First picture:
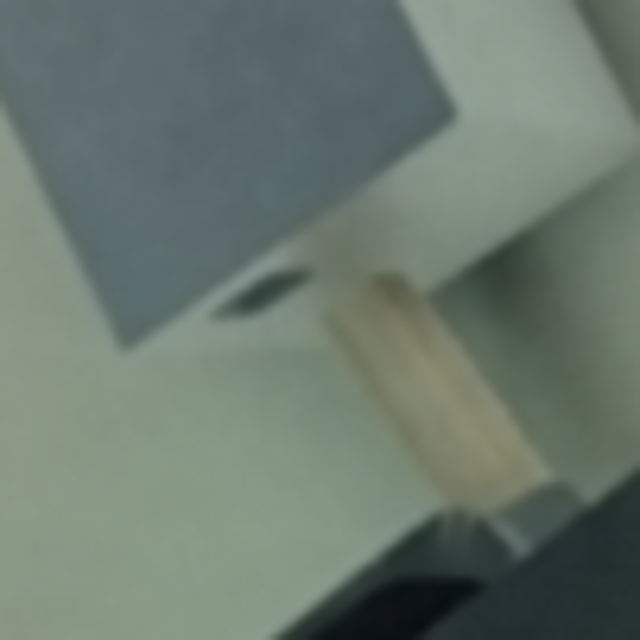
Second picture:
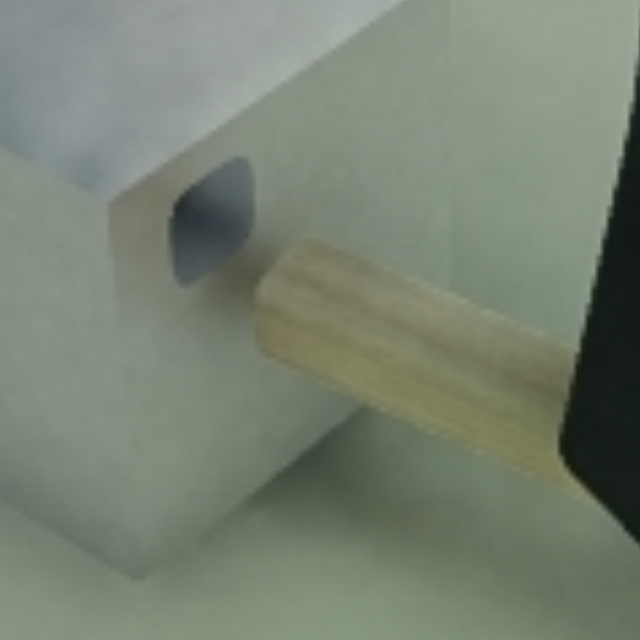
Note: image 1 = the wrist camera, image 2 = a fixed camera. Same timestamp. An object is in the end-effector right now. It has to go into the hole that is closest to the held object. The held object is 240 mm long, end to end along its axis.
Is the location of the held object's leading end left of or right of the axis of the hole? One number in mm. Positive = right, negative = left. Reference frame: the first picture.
7.0
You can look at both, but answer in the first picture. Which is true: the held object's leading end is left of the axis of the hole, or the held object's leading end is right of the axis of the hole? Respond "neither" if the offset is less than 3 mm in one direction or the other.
Right
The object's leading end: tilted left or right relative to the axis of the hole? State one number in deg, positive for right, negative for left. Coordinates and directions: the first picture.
-8
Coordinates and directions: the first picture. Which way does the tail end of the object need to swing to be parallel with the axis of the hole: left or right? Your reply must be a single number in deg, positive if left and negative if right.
8
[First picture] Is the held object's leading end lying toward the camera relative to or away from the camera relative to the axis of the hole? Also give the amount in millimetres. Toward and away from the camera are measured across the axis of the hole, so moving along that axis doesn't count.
Away, 4.9 mm
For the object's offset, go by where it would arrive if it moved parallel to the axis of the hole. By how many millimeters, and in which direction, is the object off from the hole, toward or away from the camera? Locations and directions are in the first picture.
4.9 mm away from the camera
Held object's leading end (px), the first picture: (358, 296)
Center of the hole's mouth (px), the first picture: (262, 294)
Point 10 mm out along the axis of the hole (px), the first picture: (316, 402)
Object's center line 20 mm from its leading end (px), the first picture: (495, 489)
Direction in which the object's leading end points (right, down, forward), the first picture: [-0.57, -0.81, 0.15]
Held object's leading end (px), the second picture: (281, 293)
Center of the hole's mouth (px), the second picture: (212, 220)
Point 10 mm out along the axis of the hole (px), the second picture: (325, 280)
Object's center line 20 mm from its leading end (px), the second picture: (529, 401)
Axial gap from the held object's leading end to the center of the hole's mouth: 2.4 mm
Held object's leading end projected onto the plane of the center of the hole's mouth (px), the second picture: (256, 279)
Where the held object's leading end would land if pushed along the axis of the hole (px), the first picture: (346, 271)
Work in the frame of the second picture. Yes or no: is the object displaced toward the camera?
No
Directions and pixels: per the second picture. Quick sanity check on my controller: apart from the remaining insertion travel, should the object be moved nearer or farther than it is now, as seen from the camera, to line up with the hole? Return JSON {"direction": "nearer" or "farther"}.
{"direction": "nearer"}
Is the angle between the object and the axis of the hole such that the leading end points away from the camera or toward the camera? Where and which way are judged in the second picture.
Toward
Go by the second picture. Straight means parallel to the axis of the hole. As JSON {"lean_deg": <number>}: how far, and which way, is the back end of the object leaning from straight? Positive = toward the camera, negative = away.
{"lean_deg": -7}
